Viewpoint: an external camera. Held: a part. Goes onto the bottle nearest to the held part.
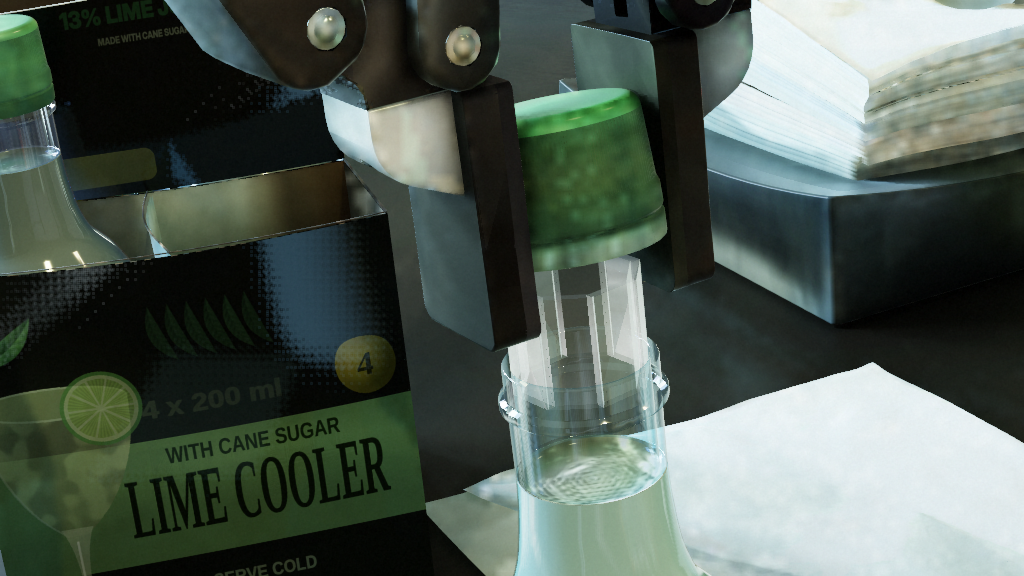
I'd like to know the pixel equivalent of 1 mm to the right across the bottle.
7.0
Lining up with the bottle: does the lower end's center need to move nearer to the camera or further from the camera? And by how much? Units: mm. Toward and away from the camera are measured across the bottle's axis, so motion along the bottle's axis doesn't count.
Further, 1 mm
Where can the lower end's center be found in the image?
(578, 247)
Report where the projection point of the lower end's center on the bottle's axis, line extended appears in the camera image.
(567, 246)
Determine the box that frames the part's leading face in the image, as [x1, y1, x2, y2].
[489, 223, 667, 273]
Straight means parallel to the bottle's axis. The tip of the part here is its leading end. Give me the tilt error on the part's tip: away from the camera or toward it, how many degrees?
Toward the camera, 9°
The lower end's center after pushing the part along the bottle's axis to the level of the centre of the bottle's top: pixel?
(581, 274)
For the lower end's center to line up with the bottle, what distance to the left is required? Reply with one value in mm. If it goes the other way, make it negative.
2
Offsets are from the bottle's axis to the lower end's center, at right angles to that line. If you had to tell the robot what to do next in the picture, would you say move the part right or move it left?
I'd say move it left.
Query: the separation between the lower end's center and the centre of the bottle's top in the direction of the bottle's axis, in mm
4 mm
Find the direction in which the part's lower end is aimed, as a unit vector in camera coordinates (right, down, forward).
[0.19, 0.96, 0.22]
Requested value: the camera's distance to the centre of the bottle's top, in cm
26.2 cm
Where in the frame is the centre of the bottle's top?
(570, 273)
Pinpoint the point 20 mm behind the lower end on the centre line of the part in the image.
(552, 109)
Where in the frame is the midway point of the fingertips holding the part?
(573, 303)
